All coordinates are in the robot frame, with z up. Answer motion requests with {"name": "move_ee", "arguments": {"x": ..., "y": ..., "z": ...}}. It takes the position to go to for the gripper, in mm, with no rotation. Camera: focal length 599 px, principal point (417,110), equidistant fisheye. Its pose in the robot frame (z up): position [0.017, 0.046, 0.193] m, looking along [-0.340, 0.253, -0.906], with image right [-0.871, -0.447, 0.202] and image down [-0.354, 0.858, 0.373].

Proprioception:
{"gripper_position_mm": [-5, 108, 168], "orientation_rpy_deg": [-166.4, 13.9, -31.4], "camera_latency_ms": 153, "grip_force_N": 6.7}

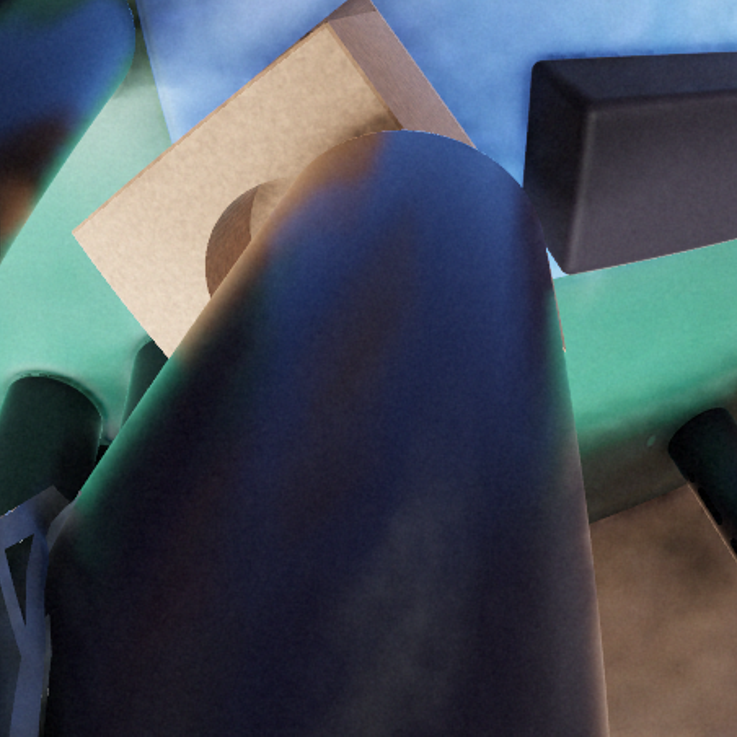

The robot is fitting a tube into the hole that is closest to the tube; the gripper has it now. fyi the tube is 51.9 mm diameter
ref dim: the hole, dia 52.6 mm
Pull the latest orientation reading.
[-166.4, 13.9, -31.4]

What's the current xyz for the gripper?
[-5, 108, 168]

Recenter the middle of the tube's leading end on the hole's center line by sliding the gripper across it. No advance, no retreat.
{"name": "move_ee", "arguments": {"x": 7, "y": 129, "z": 164}}
